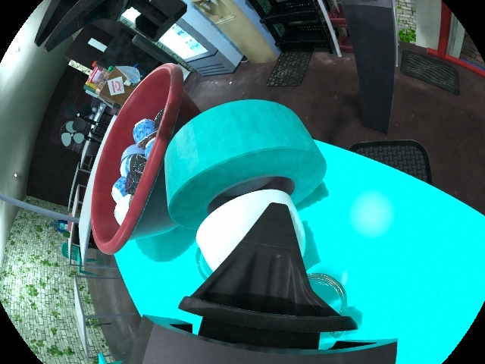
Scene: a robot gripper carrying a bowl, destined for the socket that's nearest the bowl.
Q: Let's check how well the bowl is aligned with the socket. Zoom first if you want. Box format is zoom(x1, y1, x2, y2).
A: zoom(100, 100, 340, 340)
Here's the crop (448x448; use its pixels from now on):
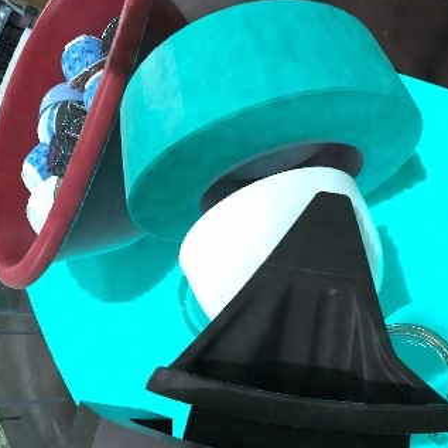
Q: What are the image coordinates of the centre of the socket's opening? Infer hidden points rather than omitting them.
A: (284, 190)
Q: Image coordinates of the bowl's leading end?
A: (273, 235)
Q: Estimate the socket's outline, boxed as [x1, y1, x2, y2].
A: [199, 142, 363, 224]
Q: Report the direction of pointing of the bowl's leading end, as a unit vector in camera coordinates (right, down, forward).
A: [-0.38, -0.67, 0.64]
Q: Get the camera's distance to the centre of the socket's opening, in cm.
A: 17.2 cm
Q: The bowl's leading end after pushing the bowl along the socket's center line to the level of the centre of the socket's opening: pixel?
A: (258, 186)
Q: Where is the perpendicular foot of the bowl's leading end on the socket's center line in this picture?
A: (298, 235)
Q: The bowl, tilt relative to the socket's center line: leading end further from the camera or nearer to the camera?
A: further
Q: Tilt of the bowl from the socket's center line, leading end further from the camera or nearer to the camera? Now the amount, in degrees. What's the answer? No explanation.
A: further, 13°
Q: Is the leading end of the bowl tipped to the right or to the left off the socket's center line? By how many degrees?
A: left, 9°
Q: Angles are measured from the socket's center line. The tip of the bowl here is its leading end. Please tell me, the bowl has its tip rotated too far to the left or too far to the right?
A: Too far to the left.
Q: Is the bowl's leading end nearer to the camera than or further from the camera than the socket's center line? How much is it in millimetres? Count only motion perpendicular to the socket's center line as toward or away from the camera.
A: nearer, 15 mm
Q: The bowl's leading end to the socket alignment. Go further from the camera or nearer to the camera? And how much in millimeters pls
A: further, 15 mm
